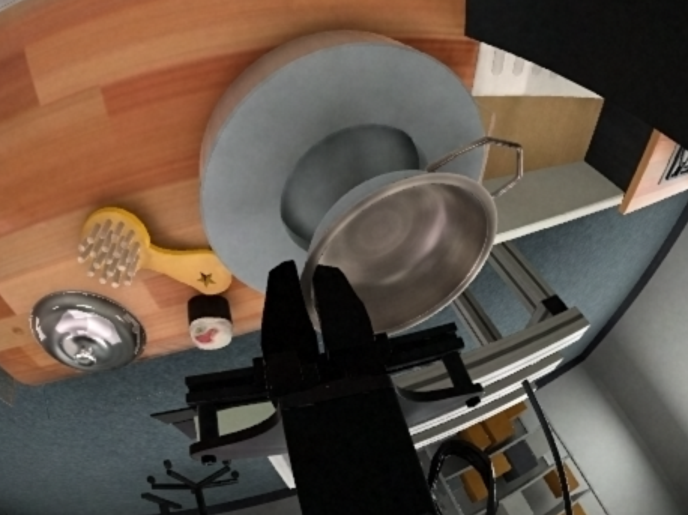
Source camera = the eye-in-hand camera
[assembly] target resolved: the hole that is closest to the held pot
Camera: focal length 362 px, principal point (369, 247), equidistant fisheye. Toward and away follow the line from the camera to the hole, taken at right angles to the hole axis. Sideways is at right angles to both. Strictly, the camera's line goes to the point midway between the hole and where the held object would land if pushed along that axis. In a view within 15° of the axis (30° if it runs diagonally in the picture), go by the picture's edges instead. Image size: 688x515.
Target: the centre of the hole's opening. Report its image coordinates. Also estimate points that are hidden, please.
(359, 198)
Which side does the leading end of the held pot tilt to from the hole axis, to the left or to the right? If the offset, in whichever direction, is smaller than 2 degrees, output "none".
none
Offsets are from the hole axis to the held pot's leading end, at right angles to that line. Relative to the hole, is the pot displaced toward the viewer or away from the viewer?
Away from the viewer
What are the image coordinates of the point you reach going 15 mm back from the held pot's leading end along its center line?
(393, 249)
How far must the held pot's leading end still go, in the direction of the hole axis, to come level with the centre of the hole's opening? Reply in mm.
13.9 mm
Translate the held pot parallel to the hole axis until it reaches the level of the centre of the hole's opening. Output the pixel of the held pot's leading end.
(368, 212)
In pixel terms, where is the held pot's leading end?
(379, 229)
